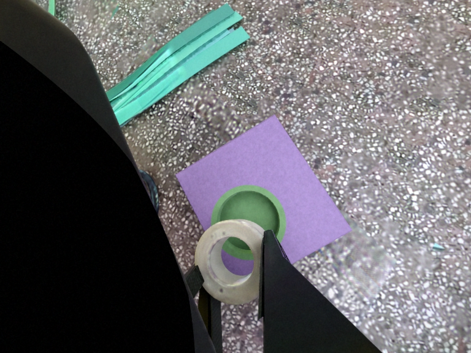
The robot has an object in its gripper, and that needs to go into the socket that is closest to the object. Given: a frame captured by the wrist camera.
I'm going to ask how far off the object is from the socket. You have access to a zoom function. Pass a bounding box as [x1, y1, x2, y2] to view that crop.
[120, 110, 340, 330]
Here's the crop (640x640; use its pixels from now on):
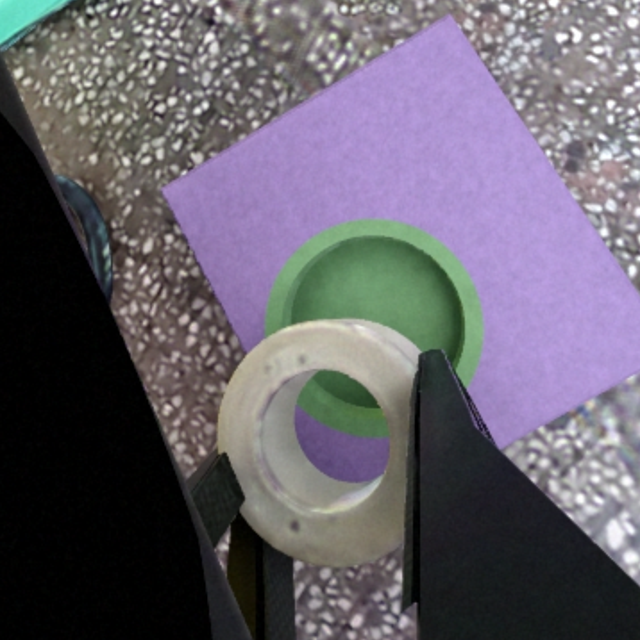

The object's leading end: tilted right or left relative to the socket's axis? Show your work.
Leading end at (349, 420)
10 mm back along its center line: (335, 430)
If it were straight, that would be at (343, 434)
The difference has a component of 8.4 px left
At about 5.21 px/mm, that's 8.4 / 5.21 = 1.6 mm
Its back end leans asin(1.6 / 10) = 9° that way, so its leading end points right
Final answer: Right

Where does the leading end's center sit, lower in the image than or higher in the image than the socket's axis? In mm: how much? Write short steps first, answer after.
Leading end at (349, 420), socket at (371, 325)
Gap along the axis ≈ 19.3 mm
Pushed straight in, it lands at (358, 399)
Its miss has a component of 74.5 px down in the image
Scale that way ≈ 4.24 px/mm
Offset = 74.5 / 4.24 = 17.6 mm
Final answer: Lower, 17.6 mm

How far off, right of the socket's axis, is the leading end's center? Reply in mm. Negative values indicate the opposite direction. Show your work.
Leading end at (349, 420), socket at (371, 325)
Gap along the axis ≈ 19.3 mm
Pushed straight in, it lands at (358, 399)
Its miss has a component of 13.1 px left
Scale that way ≈ 4.11 px/mm
Offset = 13.1 / 4.11 = 3.2 mm
Final answer: -3.2

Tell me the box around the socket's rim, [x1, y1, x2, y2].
[281, 235, 465, 419]

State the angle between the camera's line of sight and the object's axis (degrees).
19 degrees

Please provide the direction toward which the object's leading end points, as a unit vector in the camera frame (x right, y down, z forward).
[0.30, 0.19, 0.94]
